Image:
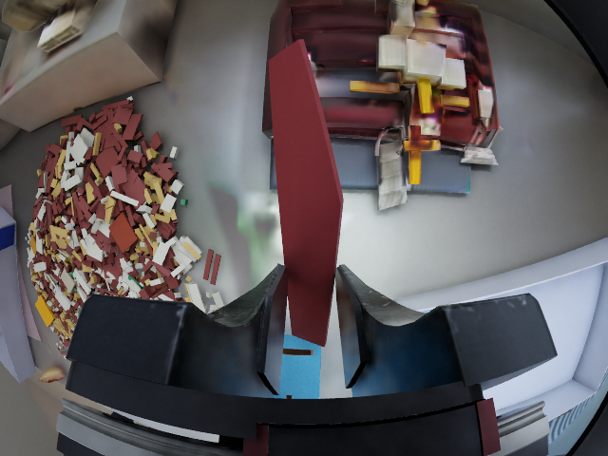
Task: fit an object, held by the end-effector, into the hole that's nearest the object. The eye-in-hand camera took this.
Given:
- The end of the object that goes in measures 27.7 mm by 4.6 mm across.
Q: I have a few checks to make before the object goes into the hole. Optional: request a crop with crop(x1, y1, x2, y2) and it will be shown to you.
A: crop(180, 250, 370, 440)
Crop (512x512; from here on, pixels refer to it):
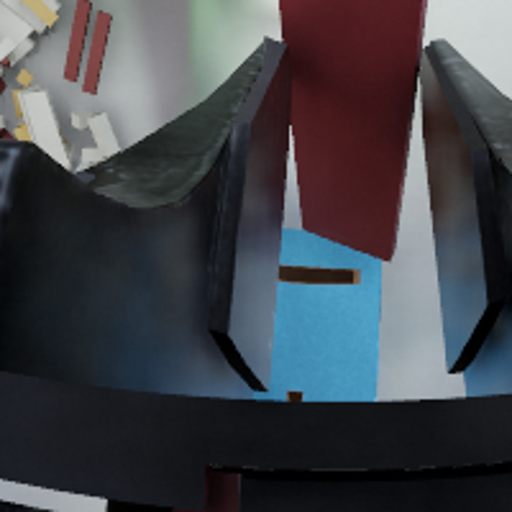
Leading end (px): [348, 241]
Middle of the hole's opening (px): [308, 275]
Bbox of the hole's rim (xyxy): [262, 264, 354, 283]
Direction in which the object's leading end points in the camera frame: [0.02, 0.76, 0.65]
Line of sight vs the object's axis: 26 deg
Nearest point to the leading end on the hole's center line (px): [304, 228]
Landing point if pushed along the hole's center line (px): [347, 287]
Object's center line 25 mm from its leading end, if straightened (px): [348, 190]
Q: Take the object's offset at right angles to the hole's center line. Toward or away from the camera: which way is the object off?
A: Toward the camera
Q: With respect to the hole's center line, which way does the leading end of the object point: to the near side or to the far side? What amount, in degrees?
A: 7 deg to the far side
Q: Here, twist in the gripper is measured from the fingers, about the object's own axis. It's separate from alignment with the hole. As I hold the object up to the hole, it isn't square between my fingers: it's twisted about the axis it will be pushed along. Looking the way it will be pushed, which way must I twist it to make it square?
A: Counterclockwise
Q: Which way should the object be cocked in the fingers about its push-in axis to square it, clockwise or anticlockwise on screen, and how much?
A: anticlockwise, 24°
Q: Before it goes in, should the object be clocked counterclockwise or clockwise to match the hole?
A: counterclockwise
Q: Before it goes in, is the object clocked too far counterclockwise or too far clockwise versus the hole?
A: clockwise
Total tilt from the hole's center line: 7 deg
